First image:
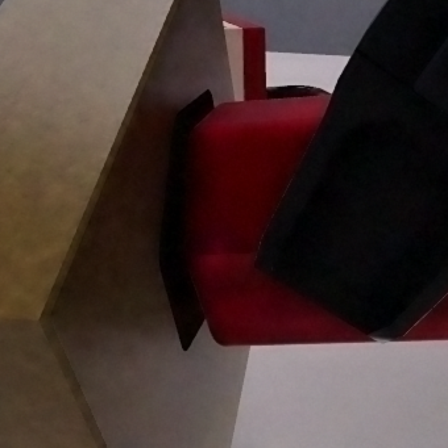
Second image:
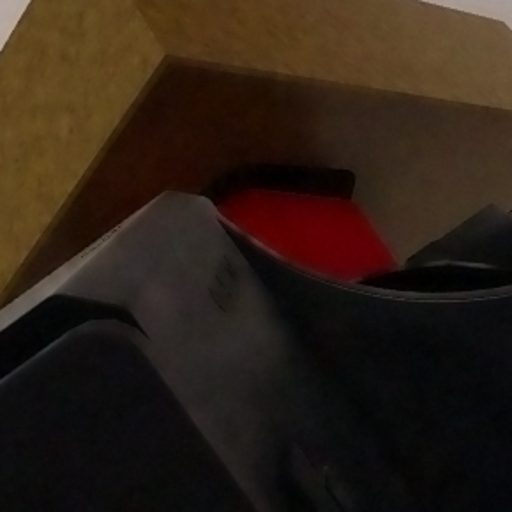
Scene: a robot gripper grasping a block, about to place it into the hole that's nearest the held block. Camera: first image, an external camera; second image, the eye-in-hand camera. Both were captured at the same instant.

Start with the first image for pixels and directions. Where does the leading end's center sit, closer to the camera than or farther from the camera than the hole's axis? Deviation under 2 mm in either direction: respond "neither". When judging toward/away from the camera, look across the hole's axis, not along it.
neither

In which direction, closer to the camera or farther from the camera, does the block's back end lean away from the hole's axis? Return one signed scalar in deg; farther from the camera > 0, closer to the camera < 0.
-1

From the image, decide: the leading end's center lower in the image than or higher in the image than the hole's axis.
lower

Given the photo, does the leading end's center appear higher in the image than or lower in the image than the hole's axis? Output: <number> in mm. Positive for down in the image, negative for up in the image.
1

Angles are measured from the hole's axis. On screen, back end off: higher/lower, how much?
Higher, 5°

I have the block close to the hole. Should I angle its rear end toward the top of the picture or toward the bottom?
Bottom

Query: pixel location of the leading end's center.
[214, 221]

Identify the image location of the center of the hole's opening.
[198, 216]

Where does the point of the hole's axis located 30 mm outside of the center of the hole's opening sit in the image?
[369, 223]

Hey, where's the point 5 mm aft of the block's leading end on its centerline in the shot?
[242, 220]

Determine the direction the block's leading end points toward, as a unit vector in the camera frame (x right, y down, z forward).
[-0.99, 0.05, 0.13]

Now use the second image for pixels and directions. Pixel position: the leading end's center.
[237, 275]

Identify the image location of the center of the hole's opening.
[230, 257]

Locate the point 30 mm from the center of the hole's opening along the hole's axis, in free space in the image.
[326, 426]

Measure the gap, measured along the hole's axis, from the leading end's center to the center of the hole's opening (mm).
3

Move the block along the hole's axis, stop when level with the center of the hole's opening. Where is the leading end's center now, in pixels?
[229, 260]

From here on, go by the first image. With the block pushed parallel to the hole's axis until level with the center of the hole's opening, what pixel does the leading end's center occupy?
[197, 221]

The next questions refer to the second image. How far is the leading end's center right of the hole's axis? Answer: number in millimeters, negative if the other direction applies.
0
